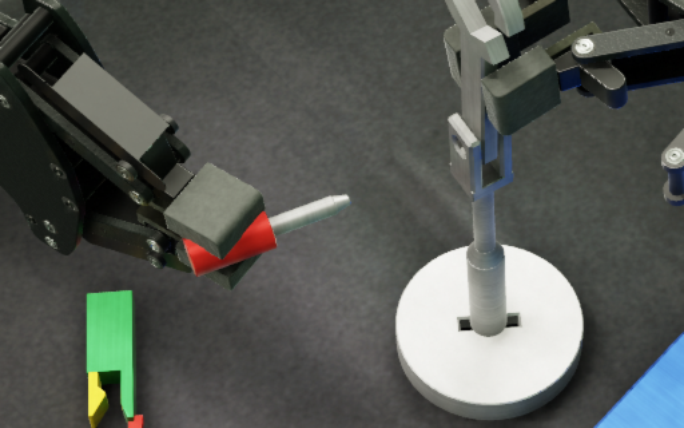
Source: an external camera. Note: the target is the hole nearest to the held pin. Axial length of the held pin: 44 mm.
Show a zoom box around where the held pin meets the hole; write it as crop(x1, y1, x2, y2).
crop(160, 40, 480, 360)
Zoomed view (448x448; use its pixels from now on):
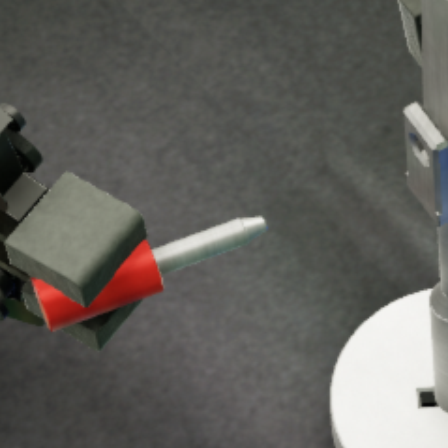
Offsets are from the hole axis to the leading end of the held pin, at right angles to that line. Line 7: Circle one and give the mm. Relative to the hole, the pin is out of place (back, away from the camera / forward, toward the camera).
Forward, toward the camera, 7.4 mm
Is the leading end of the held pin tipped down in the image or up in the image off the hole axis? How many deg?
Down, 7.0°
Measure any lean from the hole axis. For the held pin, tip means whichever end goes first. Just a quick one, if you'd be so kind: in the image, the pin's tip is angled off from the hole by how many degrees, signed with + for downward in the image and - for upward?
+7.0°
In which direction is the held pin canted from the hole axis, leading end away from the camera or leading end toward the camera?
Toward
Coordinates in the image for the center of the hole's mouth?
[419, 149]
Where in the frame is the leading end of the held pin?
[265, 223]
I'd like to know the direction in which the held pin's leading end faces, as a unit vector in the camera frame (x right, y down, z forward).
[0.93, -0.34, 0.12]
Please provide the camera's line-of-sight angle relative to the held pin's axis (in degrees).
82.9°
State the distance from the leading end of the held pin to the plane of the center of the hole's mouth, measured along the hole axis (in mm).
34.5 mm
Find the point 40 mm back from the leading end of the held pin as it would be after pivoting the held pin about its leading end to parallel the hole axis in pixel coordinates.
[72, 321]
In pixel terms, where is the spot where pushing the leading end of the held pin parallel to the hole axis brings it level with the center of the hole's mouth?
[427, 140]
